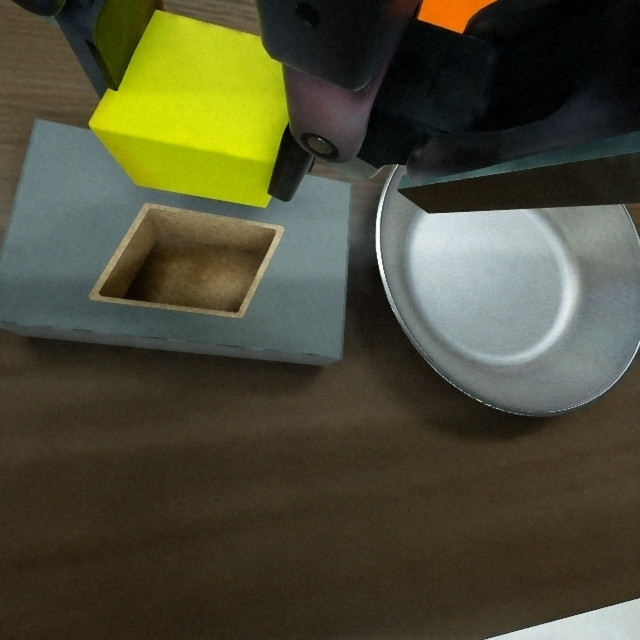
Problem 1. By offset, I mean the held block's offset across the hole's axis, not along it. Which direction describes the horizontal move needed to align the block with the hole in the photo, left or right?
Left
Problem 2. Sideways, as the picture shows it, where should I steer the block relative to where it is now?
Further left
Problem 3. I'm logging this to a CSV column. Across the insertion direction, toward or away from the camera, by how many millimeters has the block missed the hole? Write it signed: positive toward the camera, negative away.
-25.9
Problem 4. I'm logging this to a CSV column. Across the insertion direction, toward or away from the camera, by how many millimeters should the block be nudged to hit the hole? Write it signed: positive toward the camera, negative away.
25.9
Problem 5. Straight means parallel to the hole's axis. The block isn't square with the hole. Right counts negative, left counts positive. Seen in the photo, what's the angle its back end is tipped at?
3°
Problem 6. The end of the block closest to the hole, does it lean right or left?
It leans right.
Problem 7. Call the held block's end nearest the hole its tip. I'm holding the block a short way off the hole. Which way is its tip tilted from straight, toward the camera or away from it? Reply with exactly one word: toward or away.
away
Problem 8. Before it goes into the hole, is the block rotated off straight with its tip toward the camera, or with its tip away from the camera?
It's rotated with its tip away from the camera.
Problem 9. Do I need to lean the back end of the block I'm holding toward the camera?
No.
